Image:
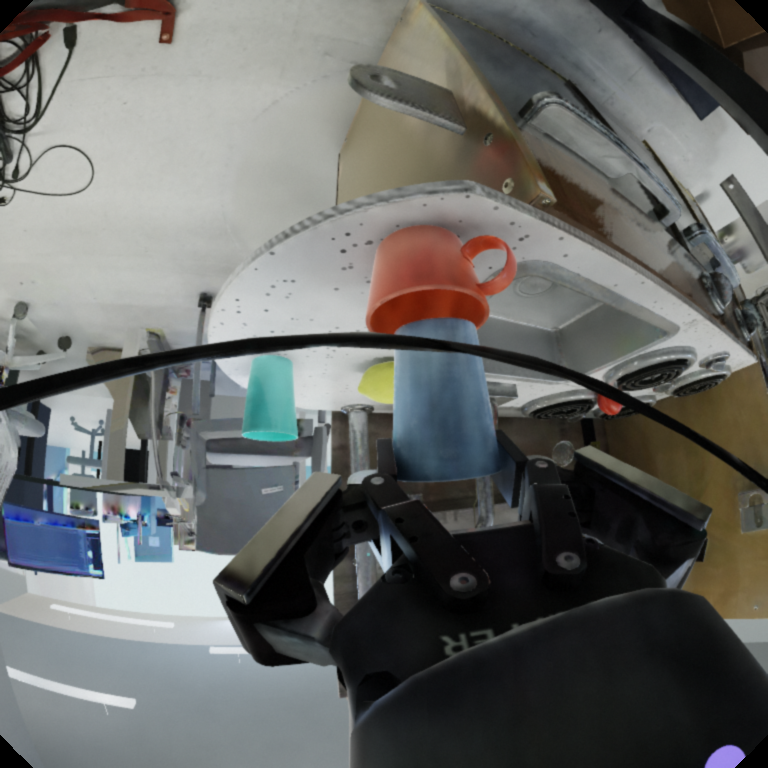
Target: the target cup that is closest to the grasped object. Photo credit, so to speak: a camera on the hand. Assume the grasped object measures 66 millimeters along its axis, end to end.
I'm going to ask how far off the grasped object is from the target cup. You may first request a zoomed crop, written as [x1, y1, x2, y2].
[320, 170, 660, 510]
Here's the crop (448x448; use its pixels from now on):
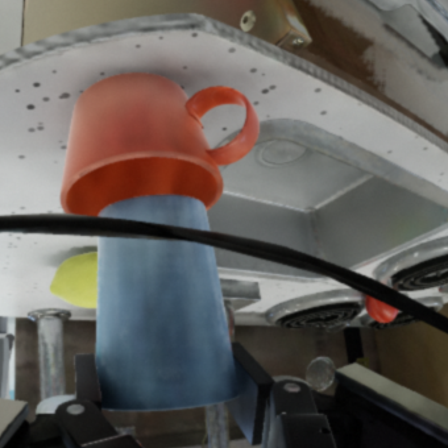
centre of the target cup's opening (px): (142, 198)
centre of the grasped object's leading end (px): (151, 210)
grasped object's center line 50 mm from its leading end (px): (163, 354)
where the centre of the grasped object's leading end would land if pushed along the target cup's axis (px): (149, 198)
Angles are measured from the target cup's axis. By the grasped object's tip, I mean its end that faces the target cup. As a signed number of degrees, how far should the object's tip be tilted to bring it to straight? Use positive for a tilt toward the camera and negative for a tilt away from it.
-10°
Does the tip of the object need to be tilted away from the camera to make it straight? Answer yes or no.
yes
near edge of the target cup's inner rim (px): (136, 158)
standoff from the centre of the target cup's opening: 0.0049 m
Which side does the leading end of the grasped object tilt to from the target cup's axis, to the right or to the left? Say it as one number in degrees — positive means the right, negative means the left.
1
